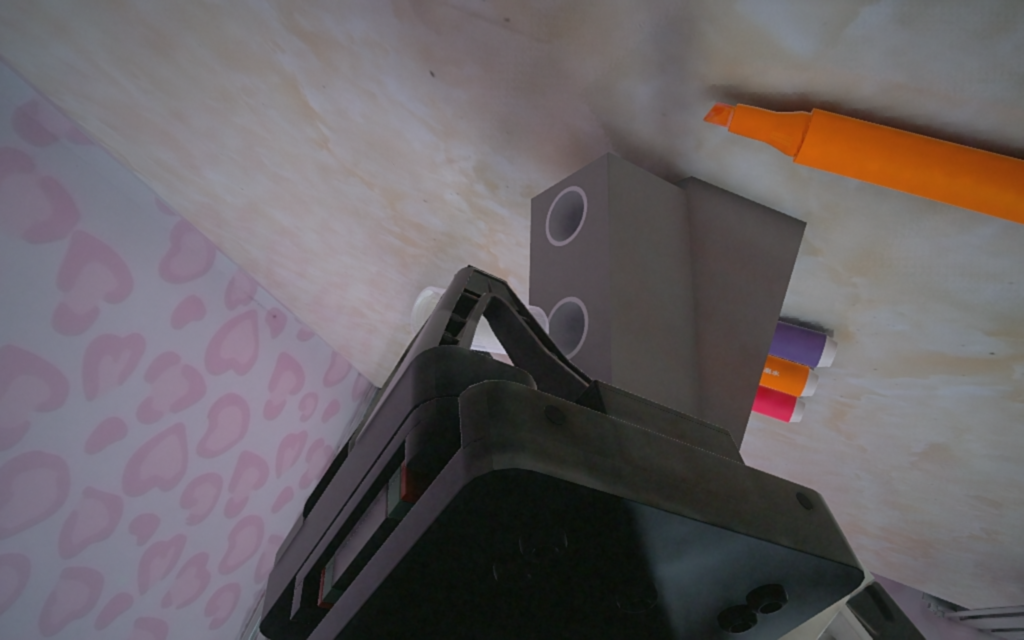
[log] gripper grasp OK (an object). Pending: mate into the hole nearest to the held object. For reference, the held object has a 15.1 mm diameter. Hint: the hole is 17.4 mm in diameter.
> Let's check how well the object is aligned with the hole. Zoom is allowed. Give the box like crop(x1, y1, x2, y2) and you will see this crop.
crop(420, 250, 660, 490)
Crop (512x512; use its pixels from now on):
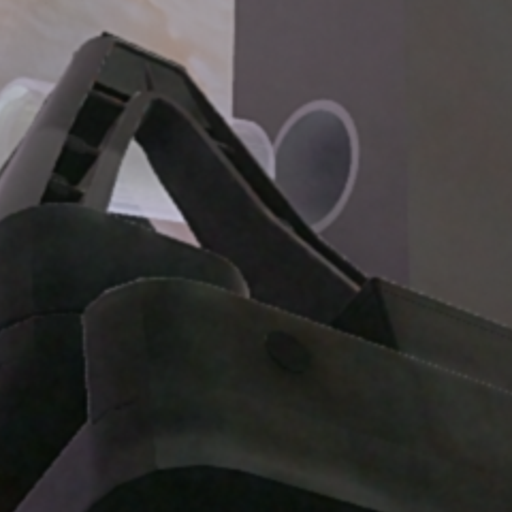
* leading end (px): [238, 175]
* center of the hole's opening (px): [310, 168]
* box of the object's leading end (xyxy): [203, 120, 275, 229]
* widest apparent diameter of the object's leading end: 110 px
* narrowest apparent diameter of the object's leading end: 70 px
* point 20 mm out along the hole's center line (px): [200, 137]
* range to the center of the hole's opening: 20.3 cm
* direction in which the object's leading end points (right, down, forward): [0.78, 0.13, 0.62]
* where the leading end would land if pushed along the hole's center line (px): [313, 195]

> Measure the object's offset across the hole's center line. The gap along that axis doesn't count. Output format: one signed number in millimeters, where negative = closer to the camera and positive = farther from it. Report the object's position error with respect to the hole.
-2.4

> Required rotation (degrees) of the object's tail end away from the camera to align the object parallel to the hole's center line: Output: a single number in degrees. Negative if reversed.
3.9

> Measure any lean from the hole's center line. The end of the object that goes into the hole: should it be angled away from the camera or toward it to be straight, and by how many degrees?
Toward the camera, 3.9°

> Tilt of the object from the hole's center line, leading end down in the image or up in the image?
up

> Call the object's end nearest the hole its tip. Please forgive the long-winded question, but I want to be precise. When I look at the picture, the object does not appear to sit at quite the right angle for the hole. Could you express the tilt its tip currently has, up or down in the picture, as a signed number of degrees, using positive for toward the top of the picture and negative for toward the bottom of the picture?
+4.3°

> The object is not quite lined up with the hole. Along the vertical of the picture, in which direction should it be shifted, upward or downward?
Upward

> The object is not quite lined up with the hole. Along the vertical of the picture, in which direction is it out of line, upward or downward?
Downward
